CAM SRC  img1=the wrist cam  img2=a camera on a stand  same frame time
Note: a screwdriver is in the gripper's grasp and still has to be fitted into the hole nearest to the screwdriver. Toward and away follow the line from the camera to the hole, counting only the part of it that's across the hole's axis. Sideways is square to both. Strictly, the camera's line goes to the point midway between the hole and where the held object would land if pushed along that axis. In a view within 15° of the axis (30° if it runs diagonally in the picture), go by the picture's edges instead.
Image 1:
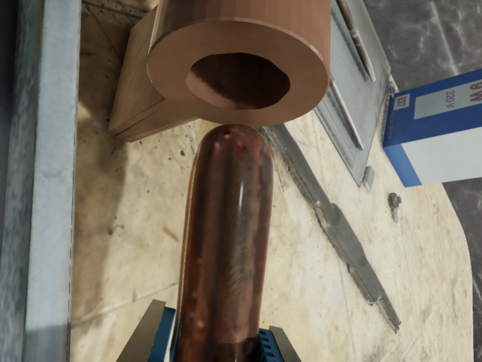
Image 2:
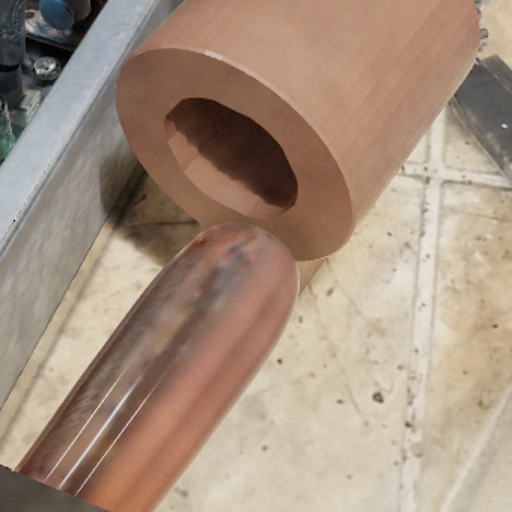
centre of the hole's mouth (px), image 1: (237, 84)

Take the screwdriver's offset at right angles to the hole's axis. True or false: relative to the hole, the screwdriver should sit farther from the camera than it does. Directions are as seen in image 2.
False

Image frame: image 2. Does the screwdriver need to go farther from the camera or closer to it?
Closer to the camera, by 5.3 mm.
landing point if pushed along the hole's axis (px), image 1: (238, 112)
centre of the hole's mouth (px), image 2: (230, 160)
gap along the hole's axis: 6.0 mm
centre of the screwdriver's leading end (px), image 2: (266, 246)
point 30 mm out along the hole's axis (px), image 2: (129, 280)

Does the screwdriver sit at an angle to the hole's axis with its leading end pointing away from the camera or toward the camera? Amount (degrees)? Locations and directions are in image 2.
0°

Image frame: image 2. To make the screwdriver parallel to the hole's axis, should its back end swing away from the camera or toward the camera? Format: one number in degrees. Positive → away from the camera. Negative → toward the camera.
0

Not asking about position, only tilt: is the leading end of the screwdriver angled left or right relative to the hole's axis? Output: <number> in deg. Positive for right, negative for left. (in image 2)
-1
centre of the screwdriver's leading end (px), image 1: (236, 129)
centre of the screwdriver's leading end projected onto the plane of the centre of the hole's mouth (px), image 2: (284, 223)
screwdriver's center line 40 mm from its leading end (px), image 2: (135, 422)
